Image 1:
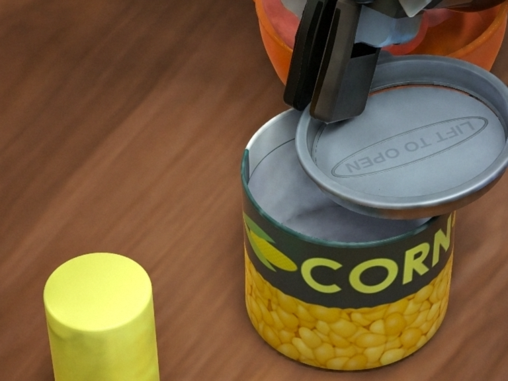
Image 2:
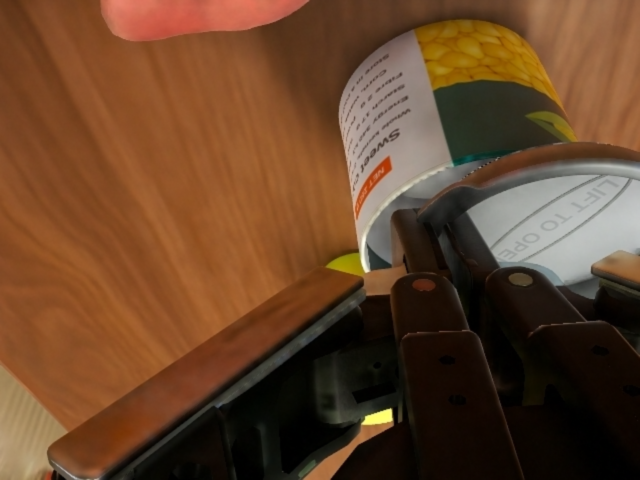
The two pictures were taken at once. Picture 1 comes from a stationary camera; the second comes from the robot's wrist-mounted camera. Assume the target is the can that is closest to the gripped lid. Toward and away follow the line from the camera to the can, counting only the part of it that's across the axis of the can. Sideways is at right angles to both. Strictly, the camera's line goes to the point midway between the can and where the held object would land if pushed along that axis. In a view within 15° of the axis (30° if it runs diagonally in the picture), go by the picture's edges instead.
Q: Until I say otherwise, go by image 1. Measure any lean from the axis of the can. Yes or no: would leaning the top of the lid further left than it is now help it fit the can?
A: no

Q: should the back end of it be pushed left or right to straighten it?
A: right

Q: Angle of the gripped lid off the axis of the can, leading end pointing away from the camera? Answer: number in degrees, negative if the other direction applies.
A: -1

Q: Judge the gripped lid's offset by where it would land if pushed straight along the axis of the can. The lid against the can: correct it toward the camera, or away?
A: toward the camera

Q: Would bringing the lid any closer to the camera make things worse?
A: No

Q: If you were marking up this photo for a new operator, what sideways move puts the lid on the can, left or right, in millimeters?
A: Left, 17.7 mm
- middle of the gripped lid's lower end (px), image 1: (410, 151)
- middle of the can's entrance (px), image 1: (349, 168)
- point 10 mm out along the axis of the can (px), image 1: (350, 143)
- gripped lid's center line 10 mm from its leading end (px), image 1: (407, 125)
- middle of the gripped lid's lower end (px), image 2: (547, 223)
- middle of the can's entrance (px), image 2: (481, 241)
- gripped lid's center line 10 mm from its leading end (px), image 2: (554, 256)
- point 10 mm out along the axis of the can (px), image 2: (490, 271)
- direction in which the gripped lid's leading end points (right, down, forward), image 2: [0.02, -0.81, 0.59]
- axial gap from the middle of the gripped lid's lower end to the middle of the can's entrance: 5.3 mm
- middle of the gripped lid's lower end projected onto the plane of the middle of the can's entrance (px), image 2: (541, 207)
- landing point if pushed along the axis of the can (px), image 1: (409, 164)

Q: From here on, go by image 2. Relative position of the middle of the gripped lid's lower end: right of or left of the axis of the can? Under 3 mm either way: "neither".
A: right

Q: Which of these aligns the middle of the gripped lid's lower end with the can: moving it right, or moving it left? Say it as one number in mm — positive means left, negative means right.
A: 16.8
